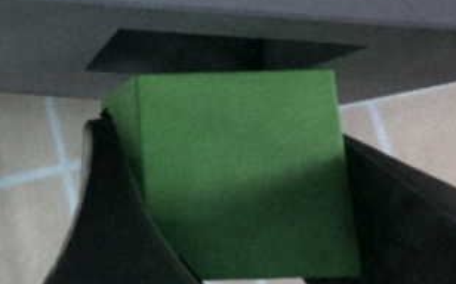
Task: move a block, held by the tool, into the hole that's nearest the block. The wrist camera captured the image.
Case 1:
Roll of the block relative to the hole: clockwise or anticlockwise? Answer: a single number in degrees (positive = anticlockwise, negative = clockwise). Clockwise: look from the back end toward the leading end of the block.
0
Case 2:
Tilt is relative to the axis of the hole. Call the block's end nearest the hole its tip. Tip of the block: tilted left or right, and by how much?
Left by 6°
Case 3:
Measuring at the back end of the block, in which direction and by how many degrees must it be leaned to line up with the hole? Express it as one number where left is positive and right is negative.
+6°
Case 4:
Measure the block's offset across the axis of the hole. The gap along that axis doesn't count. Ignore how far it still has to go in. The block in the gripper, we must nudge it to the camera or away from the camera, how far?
To the camera, 7 mm.
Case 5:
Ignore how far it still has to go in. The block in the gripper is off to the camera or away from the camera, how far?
Away from the camera, 7 mm.
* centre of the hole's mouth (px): (201, 60)
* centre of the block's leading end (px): (200, 86)
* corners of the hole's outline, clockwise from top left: (117, 27), (372, 45), (261, 84), (82, 70)
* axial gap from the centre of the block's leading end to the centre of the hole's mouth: 4 mm
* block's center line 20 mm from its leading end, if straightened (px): (199, 188)
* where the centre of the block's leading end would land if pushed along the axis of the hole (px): (200, 67)
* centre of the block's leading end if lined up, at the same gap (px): (201, 79)
